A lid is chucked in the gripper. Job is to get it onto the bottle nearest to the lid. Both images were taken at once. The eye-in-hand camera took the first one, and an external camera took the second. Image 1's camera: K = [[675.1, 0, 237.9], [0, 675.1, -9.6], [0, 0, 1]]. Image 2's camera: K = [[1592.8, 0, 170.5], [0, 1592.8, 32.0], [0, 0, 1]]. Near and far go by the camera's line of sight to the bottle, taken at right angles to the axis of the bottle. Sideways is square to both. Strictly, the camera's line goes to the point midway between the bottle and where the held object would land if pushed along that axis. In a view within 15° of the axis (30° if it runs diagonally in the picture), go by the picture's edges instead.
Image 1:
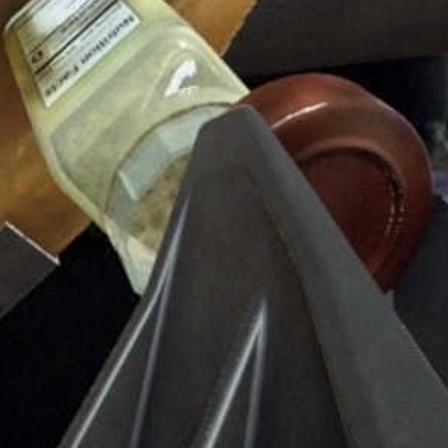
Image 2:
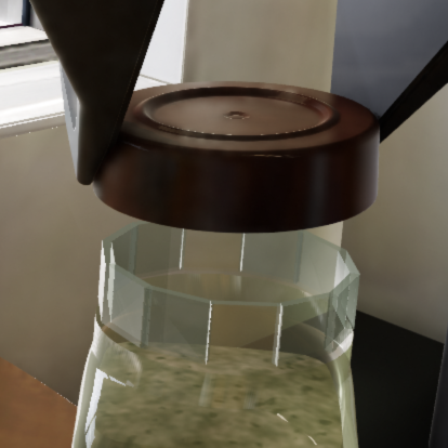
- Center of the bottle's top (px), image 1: [221, 222]
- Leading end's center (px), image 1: [292, 190]
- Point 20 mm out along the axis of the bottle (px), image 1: [271, 295]
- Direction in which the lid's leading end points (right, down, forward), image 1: [-0.39, -0.24, 0.89]
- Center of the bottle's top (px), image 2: [229, 256]
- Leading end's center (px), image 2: [234, 187]
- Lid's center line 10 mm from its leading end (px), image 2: [235, 125]
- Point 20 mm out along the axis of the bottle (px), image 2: [241, 128]
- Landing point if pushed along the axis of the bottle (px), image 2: [230, 227]
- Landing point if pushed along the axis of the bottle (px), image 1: [275, 171]
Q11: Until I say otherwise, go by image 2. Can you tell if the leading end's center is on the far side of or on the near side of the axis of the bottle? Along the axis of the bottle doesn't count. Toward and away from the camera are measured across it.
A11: Far side
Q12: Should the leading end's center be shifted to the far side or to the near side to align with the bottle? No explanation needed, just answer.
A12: Near side
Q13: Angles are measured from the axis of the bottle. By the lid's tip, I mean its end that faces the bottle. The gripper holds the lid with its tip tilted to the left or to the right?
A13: The tip is tilted to the right.
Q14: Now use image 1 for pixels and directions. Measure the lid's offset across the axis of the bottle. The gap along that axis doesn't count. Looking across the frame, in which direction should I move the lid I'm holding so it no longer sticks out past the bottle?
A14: To the left.
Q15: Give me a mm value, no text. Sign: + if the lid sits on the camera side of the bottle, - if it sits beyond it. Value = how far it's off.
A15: 1.0
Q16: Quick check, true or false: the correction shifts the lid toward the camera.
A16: False
